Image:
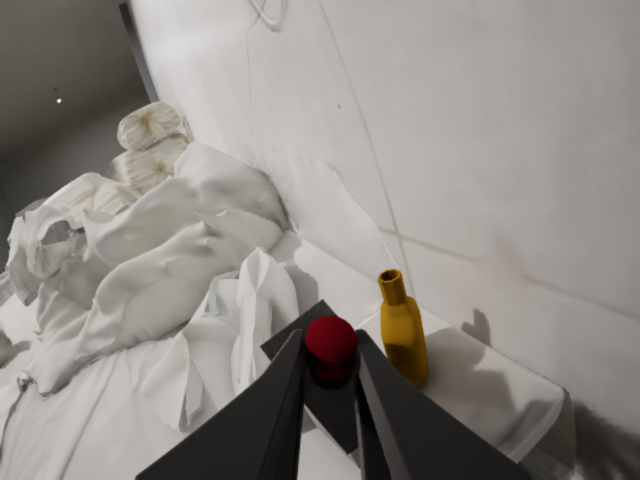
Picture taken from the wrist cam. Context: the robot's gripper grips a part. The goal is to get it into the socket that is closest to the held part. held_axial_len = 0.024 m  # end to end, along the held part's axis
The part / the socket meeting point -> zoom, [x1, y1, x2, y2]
[290, 310, 390, 410]
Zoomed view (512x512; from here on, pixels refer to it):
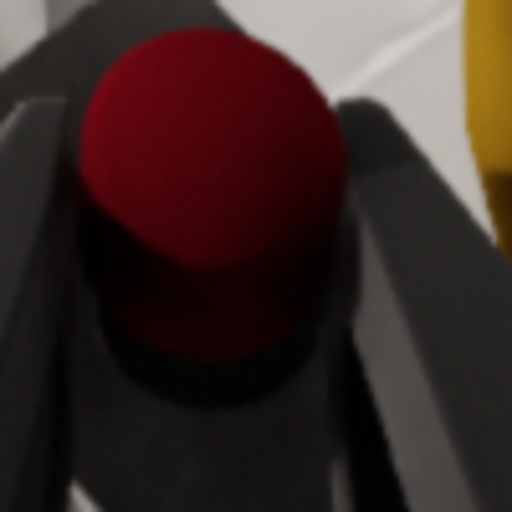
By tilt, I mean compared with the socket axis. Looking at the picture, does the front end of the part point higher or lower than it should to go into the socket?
lower
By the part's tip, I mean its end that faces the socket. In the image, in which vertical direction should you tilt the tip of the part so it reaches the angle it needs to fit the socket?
Up
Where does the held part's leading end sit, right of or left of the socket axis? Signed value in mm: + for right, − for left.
0.5
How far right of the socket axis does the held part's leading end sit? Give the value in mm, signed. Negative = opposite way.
0.5
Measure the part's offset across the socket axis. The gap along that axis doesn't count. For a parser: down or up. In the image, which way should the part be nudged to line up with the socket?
down
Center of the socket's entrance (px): [203, 292]
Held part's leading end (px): [201, 238]
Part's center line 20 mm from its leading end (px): [237, 163]
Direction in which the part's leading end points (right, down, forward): [-0.08, 0.55, 0.83]
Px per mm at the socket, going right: 12.7
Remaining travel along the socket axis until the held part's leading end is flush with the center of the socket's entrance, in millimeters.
Can't tell exactly when looking along the axis: about 8 to 23 mm. A side view would help.
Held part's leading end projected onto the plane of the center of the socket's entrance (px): [208, 276]
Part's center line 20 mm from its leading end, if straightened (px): [191, 180]
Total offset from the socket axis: 1.4 mm
